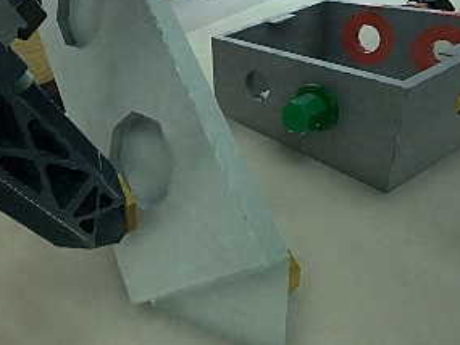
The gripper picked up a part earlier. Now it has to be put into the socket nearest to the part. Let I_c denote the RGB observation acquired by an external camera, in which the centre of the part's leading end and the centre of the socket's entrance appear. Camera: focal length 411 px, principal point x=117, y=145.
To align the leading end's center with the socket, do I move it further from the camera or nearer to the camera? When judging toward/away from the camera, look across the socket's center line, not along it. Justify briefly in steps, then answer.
Leading end at x=112, y=199, socket at x=137, y=160
Gap along the axis ≈ 4.7 mm
Pushed straight in, it lands at x=122, y=197
Its miss has a component of 21.7 px further from the camera
Scale that way ≈ 1.71 px/mm
Offset = 21.7 / 1.71 = 12.7 mm
So: nearer
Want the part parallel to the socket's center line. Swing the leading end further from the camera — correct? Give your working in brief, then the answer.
Leading end at x=112, y=199
10 mm back along its center line: x=90, y=210
If it were straight, that would be at x=90, y=204
The difference has a component of 1.4 px further from the camera
At about 1.53 px/mm, that's 1.4 / 1.53 = 0.9 mm
Its rear end leans asin(0.9 / 10) = 5° that way, so its leading end points nearer to the camera
So: yes
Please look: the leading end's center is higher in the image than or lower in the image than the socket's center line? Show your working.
Leading end at x=112, y=199, socket at x=137, y=160
Gap along the axis ≈ 4.7 mm
Pushed straight in, it lands at x=122, y=197
Its miss has a component of 33.5 px toward the bottom of the picture
Scale that way ≈ 2.72 px/mm
Offset = 33.5 / 2.72 = 12.3 mm
So: lower
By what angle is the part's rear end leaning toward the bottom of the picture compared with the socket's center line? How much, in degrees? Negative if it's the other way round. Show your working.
Leading end at x=112, y=199
10 mm back along its center line: x=90, y=210
If it were straight, that would be at x=90, y=204
The difference has a component of 6.4 px toward the bottom of the picture
At about 2.81 px/mm, that's 6.4 / 2.81 = 2.3 mm
Its rear end leans asin(2.3 / 10) = 13° that way, so its leading end points toward the top of the picture
So: +13
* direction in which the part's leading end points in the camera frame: [0.77, -0.32, 0.55]
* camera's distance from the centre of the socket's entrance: 14.7 cm
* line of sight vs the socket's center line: 50 degrees
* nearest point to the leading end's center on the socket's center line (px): x=127, y=161
